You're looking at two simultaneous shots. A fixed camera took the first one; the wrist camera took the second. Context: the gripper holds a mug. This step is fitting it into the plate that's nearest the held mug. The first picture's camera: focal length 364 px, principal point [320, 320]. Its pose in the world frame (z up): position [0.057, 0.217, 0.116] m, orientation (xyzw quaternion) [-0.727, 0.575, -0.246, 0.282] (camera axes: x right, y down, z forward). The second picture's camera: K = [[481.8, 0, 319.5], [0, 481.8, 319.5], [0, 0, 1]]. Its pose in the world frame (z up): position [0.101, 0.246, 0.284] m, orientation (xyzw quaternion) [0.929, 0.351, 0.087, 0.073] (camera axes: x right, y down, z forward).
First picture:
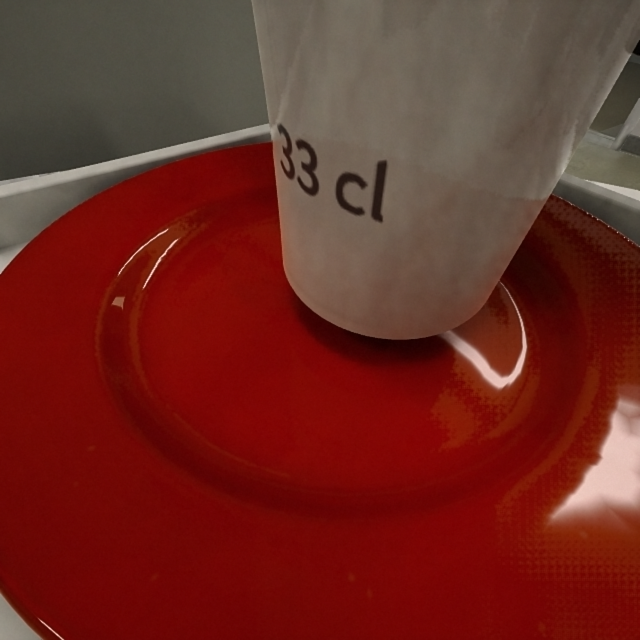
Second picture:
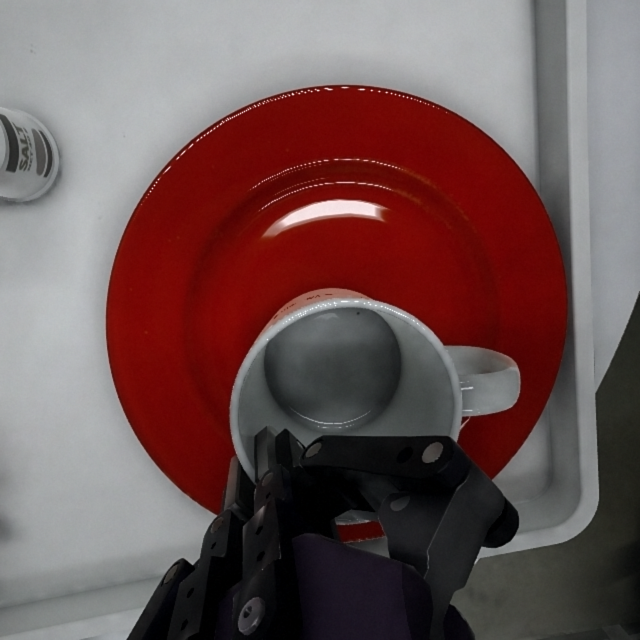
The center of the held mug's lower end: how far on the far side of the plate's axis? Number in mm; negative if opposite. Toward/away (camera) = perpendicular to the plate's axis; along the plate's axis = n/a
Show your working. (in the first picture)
The first picture: leading end at [387, 252], plate at [324, 254]
The second picture: leading end at [332, 362], plate at [363, 327]
Let g be the gap along the axis, d the offset away from the first picture's camera, and s the offset to the right in the first picture
s ≈ 24.8 mm
In the first picture it looks 1.8 mm out along the axis: 0.81 g + 0.58 d - 0.06 s = 1.8
In the second picture it looks 2.6 mm out along the axis: 0.29 g + 0.94 d + 0.17 s = 2.6
Solving: g = 6.8 mm, d = -3.8 mm
=> -3.8
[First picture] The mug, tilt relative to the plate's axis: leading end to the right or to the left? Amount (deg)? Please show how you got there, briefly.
Leading end at [387, 252]
50 mm back along its center line: [413, 117]
If it were straight, that would be at [416, 108]
The difference has a component of 4.0 px to the left
At about 3.58 px/mm, that's 4.0 / 3.58 = 1.1 mm
Its rear end leans asin(1.1 / 50) = 1° that way, so its leading end points to the right
=> 1° right
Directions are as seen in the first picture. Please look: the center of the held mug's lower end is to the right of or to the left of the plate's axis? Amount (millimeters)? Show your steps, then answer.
Leading end at [387, 252], plate at [324, 254]
Gap along the axis ≈ 6.7 mm
Pushed straight in, it lands at [384, 266]
Its miss has a component of 61.2 px to the right
Scale that way ≈ 2.47 px/mm
Offset = 61.2 / 2.47 = 24.8 mm
=> 24.8 mm right
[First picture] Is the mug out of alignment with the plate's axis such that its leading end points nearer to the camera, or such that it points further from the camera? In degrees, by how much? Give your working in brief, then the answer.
Leading end at [387, 252]
50 mm back along its center line: [413, 117]
If it were straight, that would be at [416, 108]
The difference has a component of 7.3 px nearer to the camera
At about 1.13 px/mm, that's 7.3 / 1.13 = 6.5 mm
Its rear end leans asin(6.5 / 50) = 7° that way, so its leading end points further from the camera
=> 7° further
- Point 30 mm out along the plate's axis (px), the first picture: [328, 183]
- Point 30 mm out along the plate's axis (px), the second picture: [375, 340]
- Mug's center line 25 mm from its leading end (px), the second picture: [334, 372]
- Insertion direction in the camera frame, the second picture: [-0.11, -0.20, 0.97]
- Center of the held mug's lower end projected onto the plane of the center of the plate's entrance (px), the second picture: [330, 359]
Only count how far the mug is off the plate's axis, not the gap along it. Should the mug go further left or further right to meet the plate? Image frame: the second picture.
right
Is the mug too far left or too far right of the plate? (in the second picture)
left
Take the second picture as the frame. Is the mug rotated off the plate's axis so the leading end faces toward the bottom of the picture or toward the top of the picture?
Down
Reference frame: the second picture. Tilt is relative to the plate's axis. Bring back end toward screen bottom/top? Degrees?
Toward screen bottom, 5°
